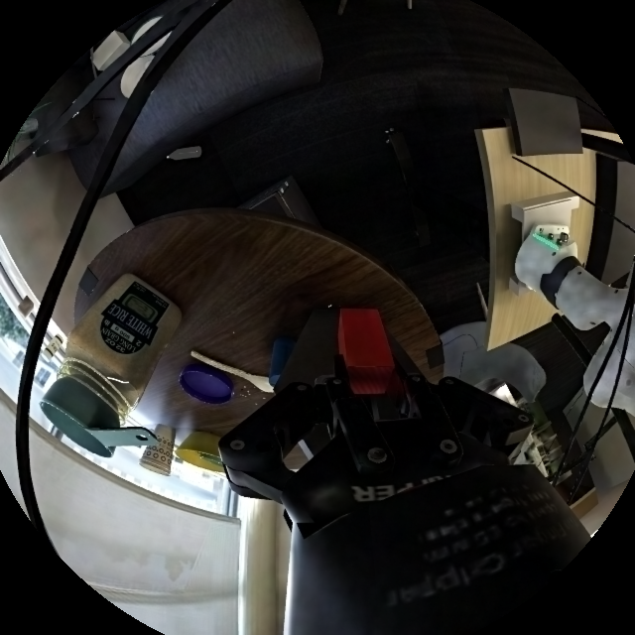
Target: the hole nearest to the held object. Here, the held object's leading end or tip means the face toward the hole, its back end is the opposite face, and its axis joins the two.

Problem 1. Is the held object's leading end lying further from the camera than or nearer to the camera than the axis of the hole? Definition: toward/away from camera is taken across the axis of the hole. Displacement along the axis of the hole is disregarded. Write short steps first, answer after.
Leading end at (359, 362), hole at (354, 387)
Gap along the axis ≈ 26.6 mm
Pushed straight in, it lands at (355, 382)
Its miss has a component of 5.3 px further from the camera
Scale that way ≈ 0.96 px/mm
Offset = 5.3 / 0.96 = 5.5 mm
Final answer: Further
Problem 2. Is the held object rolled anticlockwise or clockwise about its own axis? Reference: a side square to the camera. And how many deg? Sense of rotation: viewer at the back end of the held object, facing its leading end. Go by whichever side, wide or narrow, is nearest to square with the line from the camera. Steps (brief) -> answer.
Across its leading end, its midline runs from (340, 362) to (377, 362)
Square to the camera, that would run from (340, 358) to (378, 365)
So it's rolled about 15° anticlockwise
Final answer: Anticlockwise, 15 degrees
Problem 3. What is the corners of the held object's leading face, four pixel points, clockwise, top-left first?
(337, 335), (371, 336), (384, 393), (342, 394)
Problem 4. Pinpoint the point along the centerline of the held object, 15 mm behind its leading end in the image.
(362, 348)
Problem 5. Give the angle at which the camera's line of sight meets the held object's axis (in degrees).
43 degrees
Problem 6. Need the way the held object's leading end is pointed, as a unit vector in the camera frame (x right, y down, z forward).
[-0.02, 0.79, 0.61]
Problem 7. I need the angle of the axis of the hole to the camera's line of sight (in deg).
35 degrees
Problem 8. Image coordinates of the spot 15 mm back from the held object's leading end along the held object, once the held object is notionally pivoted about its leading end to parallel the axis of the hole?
(361, 348)
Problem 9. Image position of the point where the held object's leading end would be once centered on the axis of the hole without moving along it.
(358, 367)
